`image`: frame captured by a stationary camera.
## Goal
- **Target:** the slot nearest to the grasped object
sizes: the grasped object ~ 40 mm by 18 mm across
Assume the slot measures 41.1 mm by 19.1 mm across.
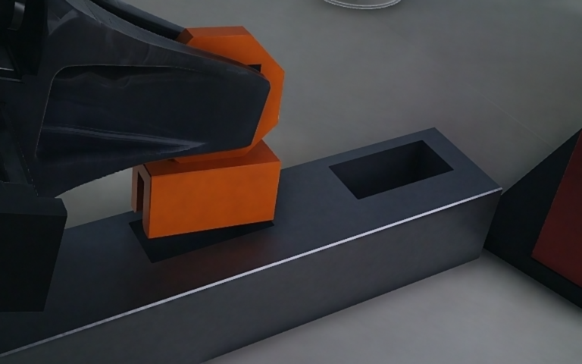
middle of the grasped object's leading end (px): (202, 213)
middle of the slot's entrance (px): (202, 224)
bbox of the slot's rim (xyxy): [128, 189, 274, 263]
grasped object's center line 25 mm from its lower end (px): (209, 141)
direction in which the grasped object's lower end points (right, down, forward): [-0.13, 0.85, 0.51]
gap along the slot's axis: 5 mm
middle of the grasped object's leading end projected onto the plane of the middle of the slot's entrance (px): (202, 224)
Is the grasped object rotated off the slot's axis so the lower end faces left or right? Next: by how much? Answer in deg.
left, 2°
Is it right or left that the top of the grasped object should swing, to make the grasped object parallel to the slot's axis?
left
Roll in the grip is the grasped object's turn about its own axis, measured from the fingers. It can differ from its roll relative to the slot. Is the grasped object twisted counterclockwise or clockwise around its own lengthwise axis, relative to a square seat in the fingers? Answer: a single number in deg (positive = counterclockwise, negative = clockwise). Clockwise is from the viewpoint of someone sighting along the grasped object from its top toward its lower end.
0
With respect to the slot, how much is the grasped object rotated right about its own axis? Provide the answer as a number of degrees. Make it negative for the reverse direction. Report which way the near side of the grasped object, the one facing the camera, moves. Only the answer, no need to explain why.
-5
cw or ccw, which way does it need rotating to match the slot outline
ccw
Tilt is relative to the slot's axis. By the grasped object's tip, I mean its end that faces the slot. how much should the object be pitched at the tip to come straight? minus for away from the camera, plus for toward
-9°
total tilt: 9°
